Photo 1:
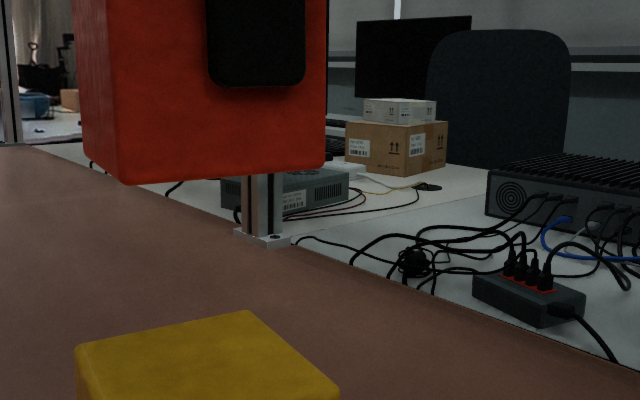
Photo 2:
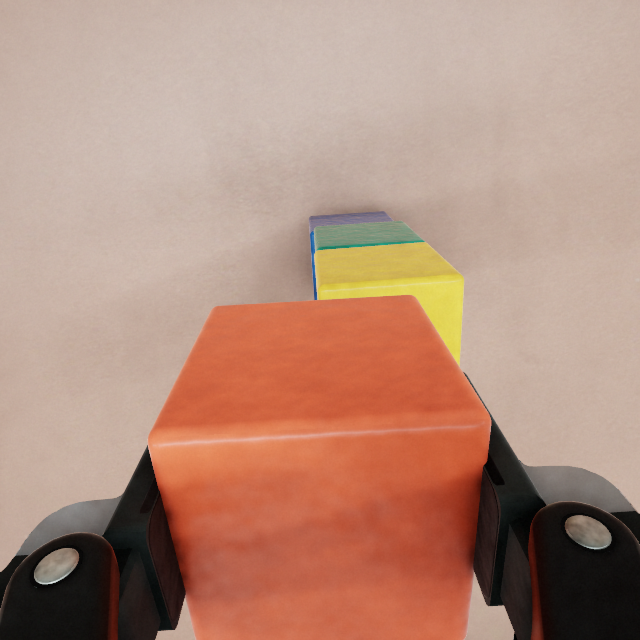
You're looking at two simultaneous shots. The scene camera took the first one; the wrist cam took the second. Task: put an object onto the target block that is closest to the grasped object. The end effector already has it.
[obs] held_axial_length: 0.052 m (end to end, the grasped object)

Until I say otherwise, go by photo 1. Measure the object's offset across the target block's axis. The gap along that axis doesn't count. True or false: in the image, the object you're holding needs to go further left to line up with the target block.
True
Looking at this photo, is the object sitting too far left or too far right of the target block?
It's sitting too far right.
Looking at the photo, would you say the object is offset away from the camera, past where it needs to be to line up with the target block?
Yes
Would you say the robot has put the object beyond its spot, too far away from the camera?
Yes
